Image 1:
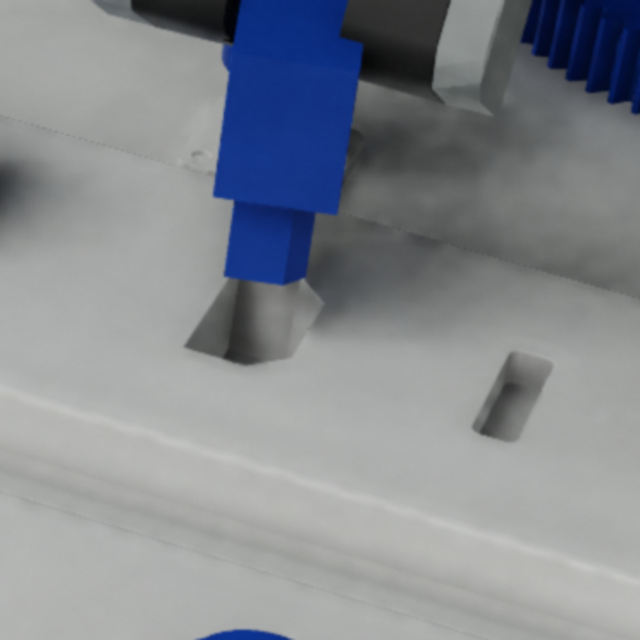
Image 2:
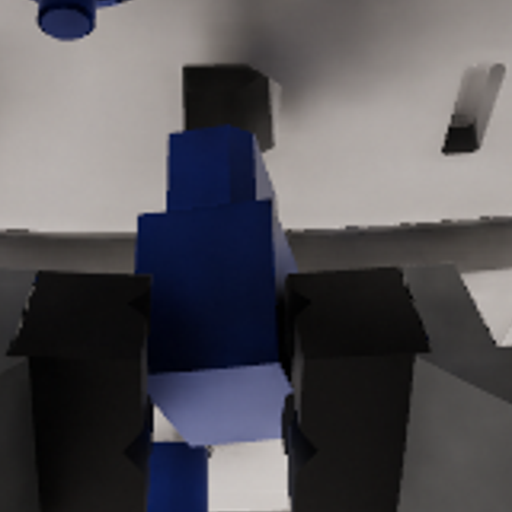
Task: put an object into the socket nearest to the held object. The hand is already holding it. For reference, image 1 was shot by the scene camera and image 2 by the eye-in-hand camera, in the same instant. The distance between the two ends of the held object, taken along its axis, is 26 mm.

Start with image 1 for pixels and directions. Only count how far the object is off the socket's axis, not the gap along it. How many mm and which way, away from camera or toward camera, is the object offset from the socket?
1.5 mm away from the camera.

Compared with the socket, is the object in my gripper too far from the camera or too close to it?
It's too far from the camera.

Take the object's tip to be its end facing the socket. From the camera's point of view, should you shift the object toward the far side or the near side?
The near side
